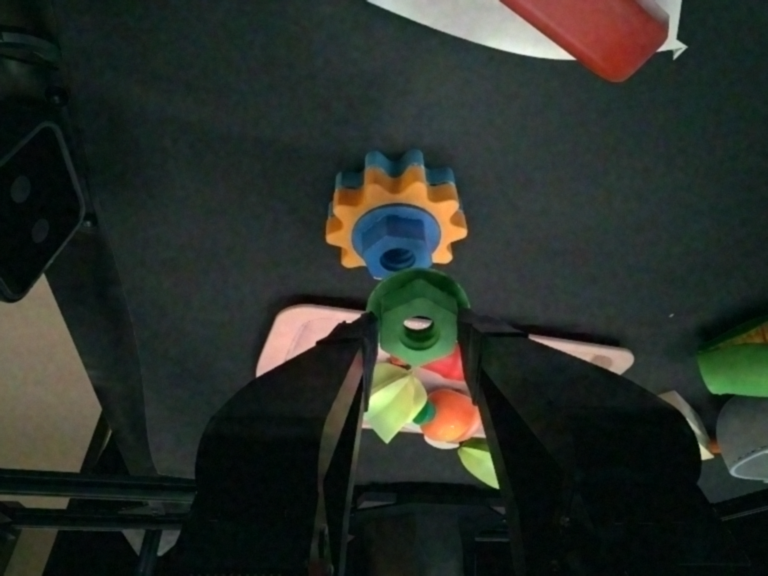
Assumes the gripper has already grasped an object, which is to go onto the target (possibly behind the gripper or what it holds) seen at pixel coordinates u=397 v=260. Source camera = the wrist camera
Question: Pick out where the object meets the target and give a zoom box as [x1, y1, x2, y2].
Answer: [310, 200, 500, 390]
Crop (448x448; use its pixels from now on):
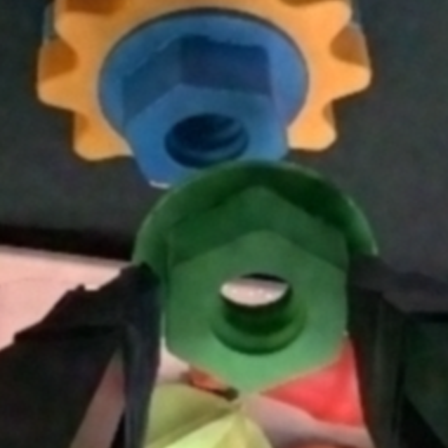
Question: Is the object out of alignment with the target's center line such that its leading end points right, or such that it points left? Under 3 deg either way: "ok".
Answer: ok
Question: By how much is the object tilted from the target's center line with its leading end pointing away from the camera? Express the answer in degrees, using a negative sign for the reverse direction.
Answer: +23
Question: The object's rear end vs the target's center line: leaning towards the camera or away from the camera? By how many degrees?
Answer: 23 deg towards
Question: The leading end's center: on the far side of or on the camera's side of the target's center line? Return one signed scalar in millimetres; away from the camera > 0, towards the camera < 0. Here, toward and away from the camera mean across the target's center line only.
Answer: -0.3
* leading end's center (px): (253, 265)
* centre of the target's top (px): (206, 143)
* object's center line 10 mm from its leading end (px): (256, 305)
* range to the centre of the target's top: 17.0 cm
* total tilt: 23 deg
